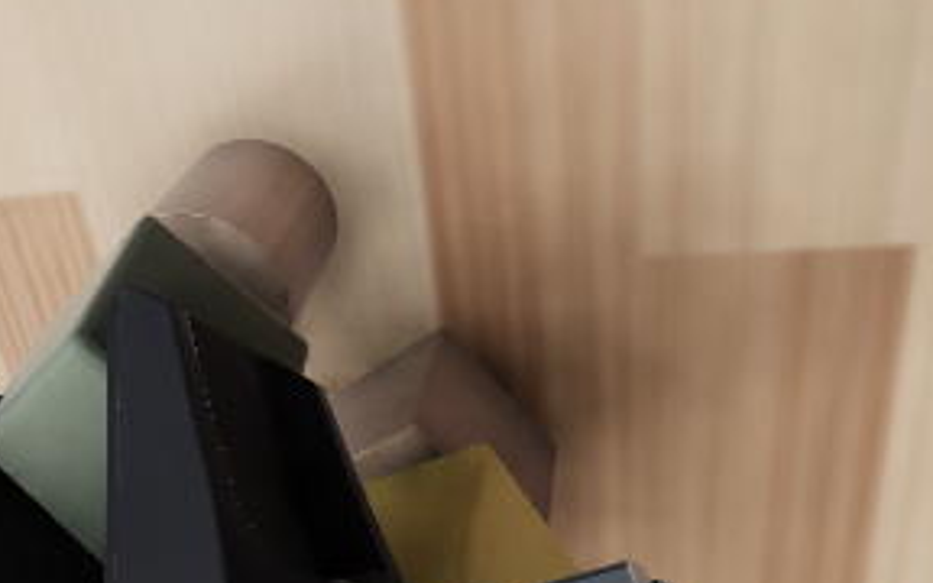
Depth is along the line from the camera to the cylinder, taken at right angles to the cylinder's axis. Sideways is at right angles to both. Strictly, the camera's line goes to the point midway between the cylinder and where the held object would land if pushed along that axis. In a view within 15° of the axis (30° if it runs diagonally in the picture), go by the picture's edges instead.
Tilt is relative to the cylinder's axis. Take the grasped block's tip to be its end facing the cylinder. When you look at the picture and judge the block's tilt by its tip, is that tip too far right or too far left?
The tip is too far left.
